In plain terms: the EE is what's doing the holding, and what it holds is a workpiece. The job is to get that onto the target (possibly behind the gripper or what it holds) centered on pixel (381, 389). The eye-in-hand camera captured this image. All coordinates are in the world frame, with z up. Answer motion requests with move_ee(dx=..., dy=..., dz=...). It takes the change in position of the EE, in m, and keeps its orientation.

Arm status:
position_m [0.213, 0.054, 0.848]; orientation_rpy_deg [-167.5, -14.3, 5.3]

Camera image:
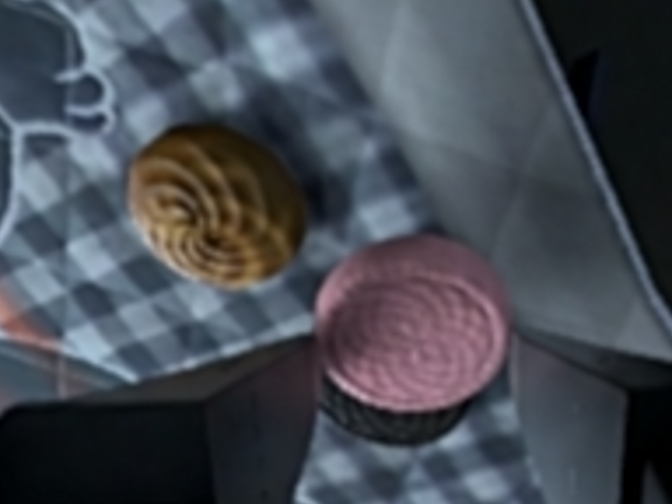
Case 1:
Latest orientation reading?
[-167.5, -14.3, 5.3]
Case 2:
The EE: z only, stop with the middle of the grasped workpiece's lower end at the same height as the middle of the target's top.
move_ee(dx=0.000, dy=0.000, dz=-0.008)
